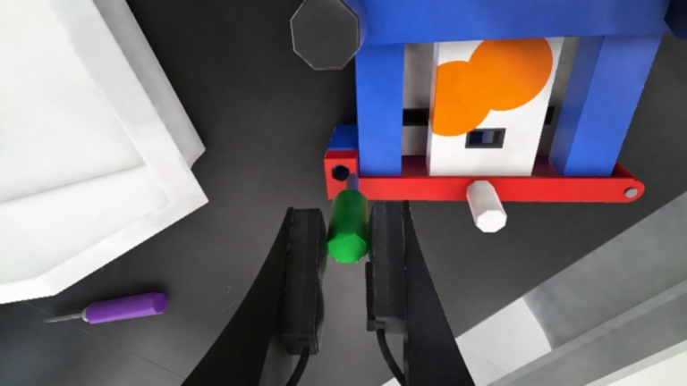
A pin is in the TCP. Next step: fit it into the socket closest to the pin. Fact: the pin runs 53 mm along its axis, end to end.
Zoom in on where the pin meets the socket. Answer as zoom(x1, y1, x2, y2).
zoom(300, 120, 400, 220)
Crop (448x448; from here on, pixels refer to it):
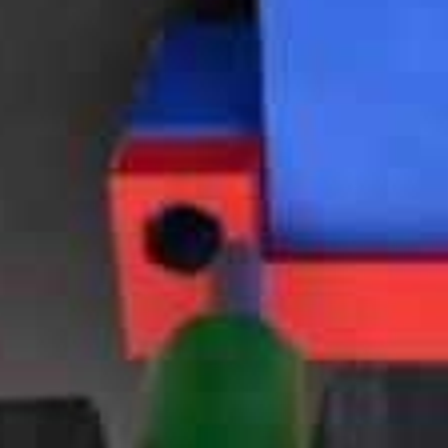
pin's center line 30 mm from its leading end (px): (225, 410)
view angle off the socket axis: 30°
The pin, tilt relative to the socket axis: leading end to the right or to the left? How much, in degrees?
left, 3°
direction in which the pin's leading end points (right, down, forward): [0.06, -0.53, 0.85]
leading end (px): (239, 248)
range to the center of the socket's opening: 18.0 cm
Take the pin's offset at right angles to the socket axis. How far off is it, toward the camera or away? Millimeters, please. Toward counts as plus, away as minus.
+6 mm
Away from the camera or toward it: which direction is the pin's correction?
Away from the camera.
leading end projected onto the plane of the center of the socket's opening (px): (248, 206)
